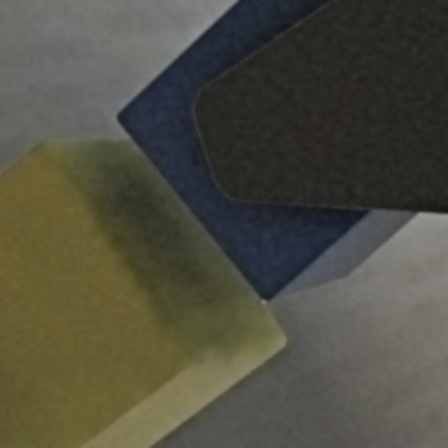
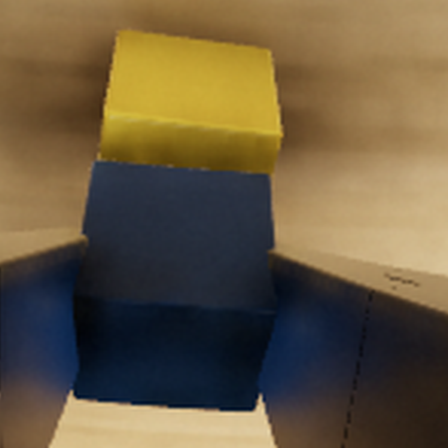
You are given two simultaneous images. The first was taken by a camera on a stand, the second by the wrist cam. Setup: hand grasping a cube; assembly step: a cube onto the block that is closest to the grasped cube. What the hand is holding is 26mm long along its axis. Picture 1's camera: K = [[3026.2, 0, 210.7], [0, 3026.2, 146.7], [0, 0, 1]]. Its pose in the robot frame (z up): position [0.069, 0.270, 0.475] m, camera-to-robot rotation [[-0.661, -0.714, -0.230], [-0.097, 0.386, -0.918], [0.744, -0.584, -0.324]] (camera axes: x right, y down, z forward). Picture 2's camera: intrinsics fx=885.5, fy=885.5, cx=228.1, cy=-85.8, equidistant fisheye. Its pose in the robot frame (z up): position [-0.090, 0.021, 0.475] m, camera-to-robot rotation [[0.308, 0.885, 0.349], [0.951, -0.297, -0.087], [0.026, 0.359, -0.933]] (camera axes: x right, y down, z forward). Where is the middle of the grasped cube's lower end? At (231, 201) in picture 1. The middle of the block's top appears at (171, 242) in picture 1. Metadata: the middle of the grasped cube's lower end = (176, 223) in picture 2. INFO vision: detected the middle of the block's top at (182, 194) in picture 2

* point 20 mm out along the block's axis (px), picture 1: (319, 127)
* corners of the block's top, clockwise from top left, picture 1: (41, 134), (154, 132), (293, 342), (190, 363)
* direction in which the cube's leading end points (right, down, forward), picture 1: [-0.70, 0.65, 0.30]
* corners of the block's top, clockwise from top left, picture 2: (102, 112), (284, 134), (252, 264), (88, 245)
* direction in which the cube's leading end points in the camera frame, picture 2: [-0.01, -0.43, 0.90]
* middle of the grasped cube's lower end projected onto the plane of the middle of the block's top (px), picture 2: (177, 192)
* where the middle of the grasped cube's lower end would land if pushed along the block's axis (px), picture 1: (176, 243)

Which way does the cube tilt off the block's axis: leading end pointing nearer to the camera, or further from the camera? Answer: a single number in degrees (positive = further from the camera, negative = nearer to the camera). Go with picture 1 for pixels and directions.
-1

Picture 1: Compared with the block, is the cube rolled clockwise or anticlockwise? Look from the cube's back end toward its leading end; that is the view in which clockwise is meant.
anticlockwise

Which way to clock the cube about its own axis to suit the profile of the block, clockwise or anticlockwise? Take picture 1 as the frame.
clockwise

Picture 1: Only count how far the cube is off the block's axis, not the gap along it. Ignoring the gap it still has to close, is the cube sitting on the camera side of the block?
No

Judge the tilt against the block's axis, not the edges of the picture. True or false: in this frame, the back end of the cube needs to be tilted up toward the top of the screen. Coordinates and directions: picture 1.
False

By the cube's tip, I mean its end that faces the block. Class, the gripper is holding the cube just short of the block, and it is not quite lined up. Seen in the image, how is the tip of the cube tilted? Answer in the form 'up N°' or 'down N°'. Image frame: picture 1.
down 4°
